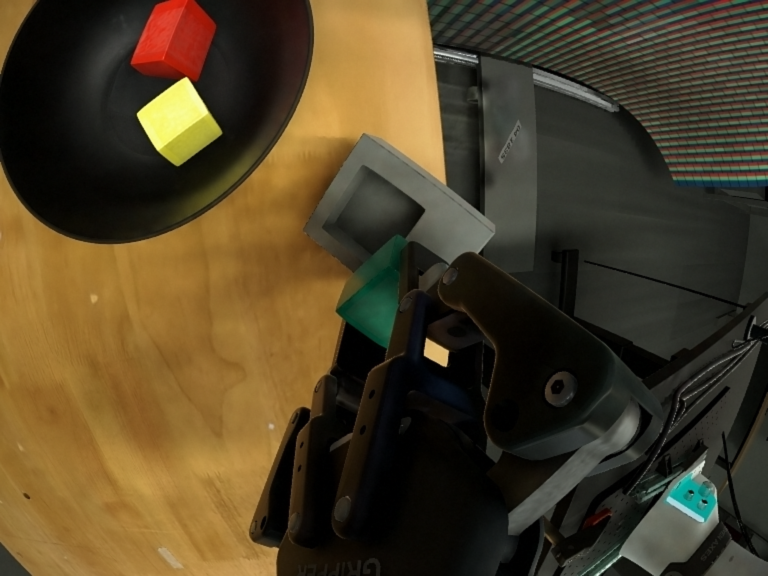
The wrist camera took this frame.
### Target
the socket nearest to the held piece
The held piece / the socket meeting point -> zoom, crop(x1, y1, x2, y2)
crop(190, 90, 560, 460)
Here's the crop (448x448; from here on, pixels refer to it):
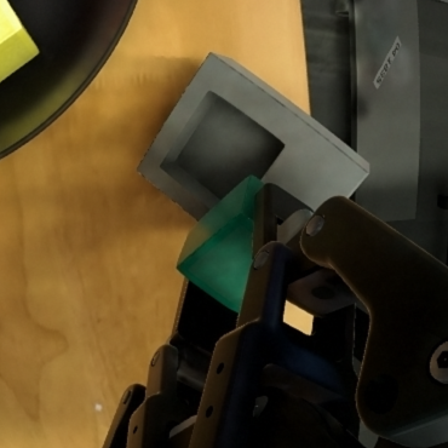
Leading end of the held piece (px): (252, 230)
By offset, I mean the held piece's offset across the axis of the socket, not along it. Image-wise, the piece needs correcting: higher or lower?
Higher
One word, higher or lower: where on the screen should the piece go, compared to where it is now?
higher
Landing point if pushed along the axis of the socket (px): (256, 225)
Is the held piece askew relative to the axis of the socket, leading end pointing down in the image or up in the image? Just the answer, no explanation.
Up
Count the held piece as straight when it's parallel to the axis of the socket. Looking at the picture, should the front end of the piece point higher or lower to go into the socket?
lower
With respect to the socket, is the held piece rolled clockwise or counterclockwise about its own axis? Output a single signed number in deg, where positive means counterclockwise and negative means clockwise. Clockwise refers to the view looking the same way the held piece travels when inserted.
-11
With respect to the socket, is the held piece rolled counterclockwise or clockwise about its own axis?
Clockwise
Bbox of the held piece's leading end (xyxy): [188, 170, 317, 280]
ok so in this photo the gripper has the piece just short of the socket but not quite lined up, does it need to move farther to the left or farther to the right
farther to the left
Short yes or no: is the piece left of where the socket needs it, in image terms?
No
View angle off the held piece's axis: 33°
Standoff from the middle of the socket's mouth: 7 mm
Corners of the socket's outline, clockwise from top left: (210, 87), (287, 145), (228, 223), (158, 167)
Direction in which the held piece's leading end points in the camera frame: [0.11, -0.56, 0.82]
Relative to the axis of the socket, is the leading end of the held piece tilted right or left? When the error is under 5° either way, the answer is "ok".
Left
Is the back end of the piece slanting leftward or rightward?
It slants rightward.
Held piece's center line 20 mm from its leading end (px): (247, 262)
